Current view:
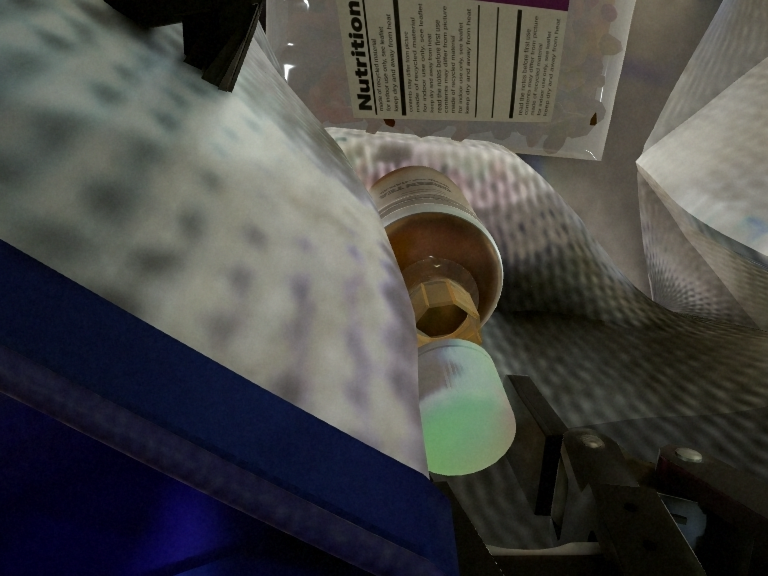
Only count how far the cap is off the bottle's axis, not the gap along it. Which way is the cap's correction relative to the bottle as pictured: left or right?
Right
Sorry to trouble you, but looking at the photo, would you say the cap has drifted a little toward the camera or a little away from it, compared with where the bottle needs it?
away
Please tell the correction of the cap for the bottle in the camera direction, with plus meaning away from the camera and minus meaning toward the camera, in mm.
-3.0 mm
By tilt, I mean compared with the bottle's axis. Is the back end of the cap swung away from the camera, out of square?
Yes
